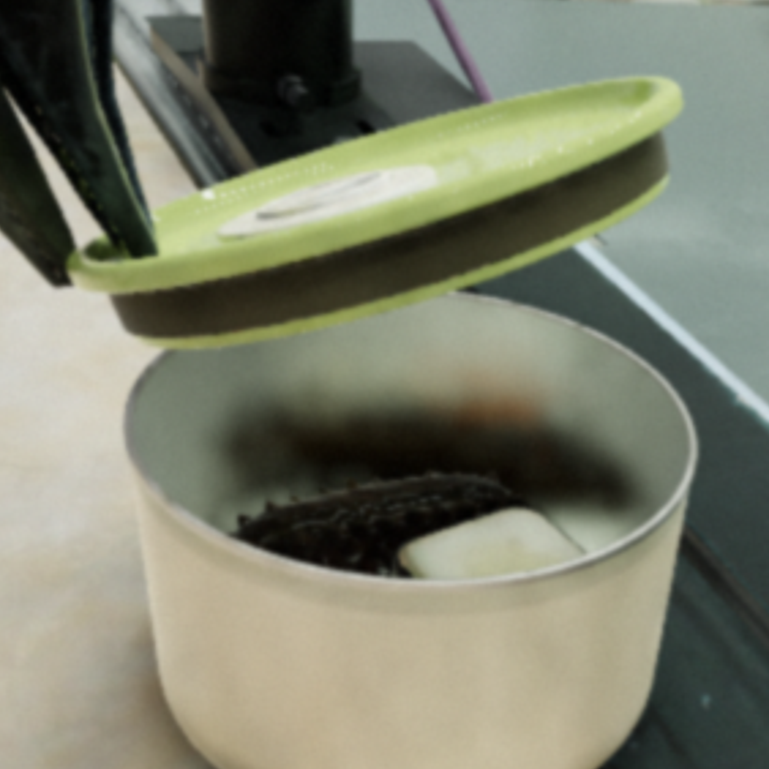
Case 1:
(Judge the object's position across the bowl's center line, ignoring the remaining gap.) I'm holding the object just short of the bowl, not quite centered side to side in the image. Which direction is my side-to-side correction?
Rightward.

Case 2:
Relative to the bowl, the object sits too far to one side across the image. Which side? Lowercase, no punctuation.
left

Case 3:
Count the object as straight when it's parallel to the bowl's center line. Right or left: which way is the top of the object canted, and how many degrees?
Left, 21 degrees

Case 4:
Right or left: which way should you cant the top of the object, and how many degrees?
Right, 21 degrees

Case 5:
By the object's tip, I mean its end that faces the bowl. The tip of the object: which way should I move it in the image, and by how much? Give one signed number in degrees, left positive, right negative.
21°

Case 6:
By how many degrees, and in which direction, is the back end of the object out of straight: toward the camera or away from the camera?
13°, away from the camera

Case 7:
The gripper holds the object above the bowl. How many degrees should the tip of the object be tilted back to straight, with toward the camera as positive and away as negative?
-13°

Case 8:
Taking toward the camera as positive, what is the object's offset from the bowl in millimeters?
-8.0 mm

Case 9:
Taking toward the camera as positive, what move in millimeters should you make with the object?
8.0 mm
